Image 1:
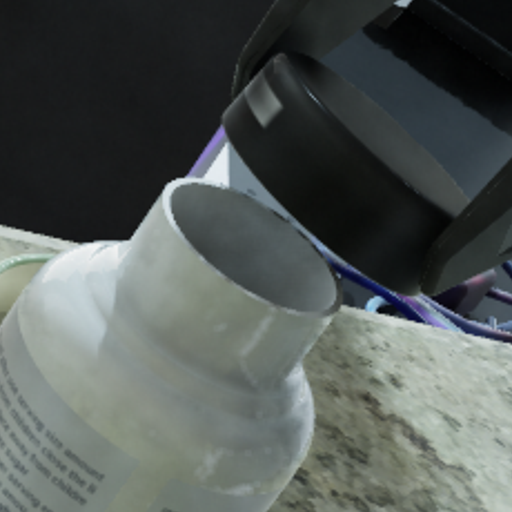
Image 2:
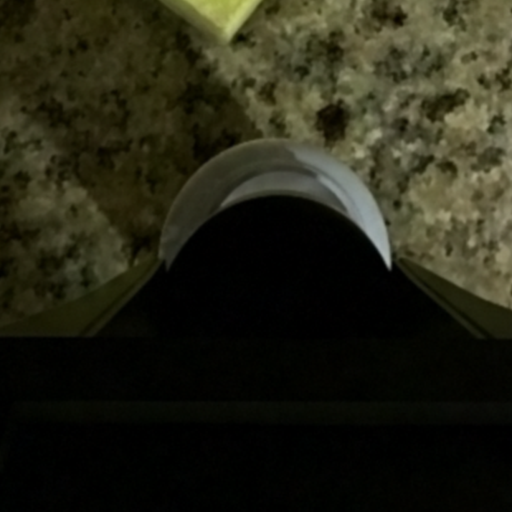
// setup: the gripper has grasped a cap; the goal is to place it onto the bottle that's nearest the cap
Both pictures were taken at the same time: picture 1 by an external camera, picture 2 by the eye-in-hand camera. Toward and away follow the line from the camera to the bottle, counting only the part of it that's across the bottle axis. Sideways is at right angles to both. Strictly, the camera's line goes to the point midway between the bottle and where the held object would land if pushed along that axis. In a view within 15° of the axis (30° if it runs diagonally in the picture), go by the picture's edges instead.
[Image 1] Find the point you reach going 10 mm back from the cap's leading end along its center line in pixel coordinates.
(365, 156)
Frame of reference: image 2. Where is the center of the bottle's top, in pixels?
(282, 250)
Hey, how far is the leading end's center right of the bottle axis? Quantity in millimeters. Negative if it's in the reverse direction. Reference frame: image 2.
-1
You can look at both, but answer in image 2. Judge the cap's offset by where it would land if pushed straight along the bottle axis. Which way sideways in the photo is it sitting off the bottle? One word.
left
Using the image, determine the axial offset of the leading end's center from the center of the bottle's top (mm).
8
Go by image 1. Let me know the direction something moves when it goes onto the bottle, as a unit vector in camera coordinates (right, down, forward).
[-0.49, 0.75, 0.44]
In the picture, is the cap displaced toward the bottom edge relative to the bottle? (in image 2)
Yes
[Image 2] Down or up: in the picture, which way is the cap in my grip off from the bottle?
down
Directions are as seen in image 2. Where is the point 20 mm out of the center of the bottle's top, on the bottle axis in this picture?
(290, 243)
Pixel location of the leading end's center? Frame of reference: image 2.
(278, 308)
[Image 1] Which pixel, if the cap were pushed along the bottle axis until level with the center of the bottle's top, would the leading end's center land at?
(292, 244)
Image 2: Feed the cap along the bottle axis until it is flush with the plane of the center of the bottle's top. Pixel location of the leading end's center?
(276, 308)
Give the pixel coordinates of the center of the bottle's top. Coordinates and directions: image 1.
(253, 246)
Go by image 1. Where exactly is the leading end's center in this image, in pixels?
(320, 204)
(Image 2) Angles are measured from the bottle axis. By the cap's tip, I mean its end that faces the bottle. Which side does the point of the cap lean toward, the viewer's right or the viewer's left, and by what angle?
The viewer's right, 4°
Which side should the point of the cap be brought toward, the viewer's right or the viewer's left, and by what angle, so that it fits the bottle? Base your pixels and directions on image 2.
The viewer's left, 4°
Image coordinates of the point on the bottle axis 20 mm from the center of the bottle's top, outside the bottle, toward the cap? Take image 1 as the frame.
(326, 142)
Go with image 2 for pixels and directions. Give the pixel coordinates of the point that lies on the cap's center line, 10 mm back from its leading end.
(278, 321)
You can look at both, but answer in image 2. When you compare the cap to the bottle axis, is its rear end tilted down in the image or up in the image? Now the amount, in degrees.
12° down
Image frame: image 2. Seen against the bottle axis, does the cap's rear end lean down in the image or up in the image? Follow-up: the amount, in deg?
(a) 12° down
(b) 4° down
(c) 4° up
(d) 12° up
a
